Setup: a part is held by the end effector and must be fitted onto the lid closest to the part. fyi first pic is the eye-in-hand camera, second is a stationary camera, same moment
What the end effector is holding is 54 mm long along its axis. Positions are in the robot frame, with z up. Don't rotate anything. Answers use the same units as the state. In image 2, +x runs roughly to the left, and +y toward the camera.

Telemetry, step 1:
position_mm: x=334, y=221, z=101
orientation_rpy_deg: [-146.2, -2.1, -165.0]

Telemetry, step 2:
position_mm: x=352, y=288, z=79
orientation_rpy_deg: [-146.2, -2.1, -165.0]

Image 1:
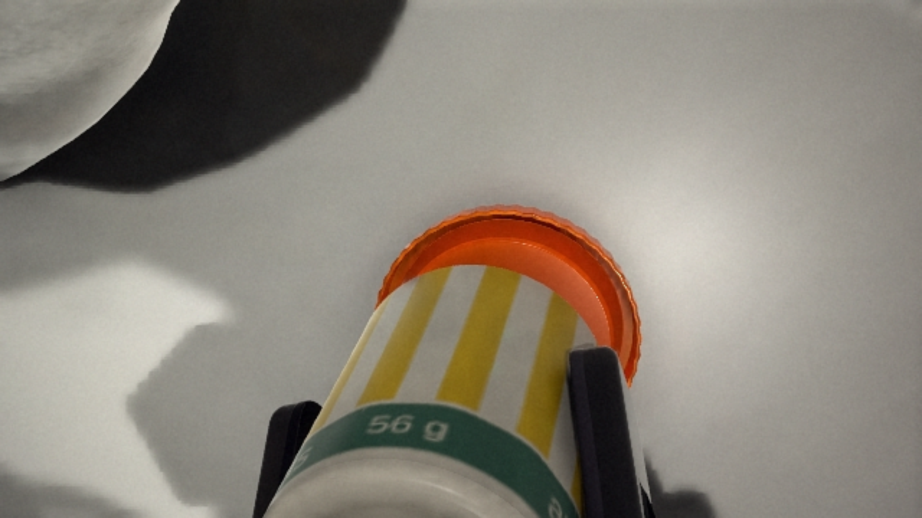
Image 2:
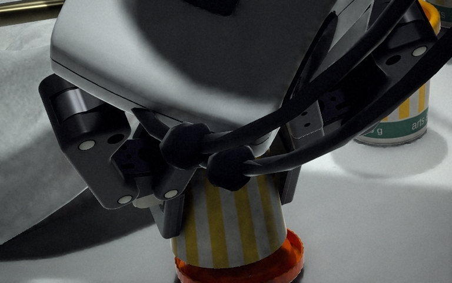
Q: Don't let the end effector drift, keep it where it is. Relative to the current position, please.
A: x=0, y=0, z=0
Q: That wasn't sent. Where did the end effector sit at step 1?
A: x=334, y=221, z=101
